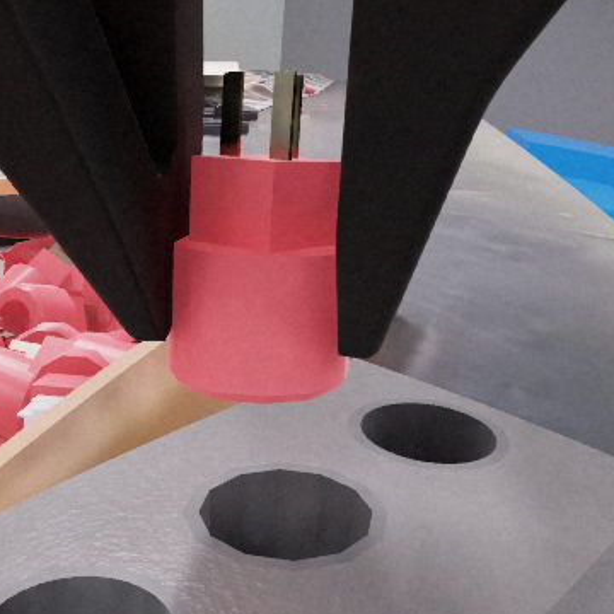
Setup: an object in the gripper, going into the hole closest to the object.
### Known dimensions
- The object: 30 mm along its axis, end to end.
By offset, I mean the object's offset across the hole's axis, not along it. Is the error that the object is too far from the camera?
Yes
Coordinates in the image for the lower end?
x=258, y=377
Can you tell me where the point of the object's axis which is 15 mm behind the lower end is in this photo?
x=265, y=225
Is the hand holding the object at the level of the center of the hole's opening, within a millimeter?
no
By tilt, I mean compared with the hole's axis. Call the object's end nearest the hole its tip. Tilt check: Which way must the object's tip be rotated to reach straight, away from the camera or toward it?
The tip must be rotated 5° away from the camera.
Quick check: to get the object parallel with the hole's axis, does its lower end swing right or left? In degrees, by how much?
0°
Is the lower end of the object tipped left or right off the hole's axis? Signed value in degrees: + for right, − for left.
0
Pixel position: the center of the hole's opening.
x=286, y=510
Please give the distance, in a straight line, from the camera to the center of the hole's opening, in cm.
8.8 cm
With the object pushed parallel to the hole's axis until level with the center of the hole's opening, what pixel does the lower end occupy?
x=253, y=500
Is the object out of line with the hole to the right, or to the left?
left
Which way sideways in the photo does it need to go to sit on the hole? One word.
right
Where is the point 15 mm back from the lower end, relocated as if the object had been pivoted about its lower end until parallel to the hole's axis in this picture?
x=264, y=228
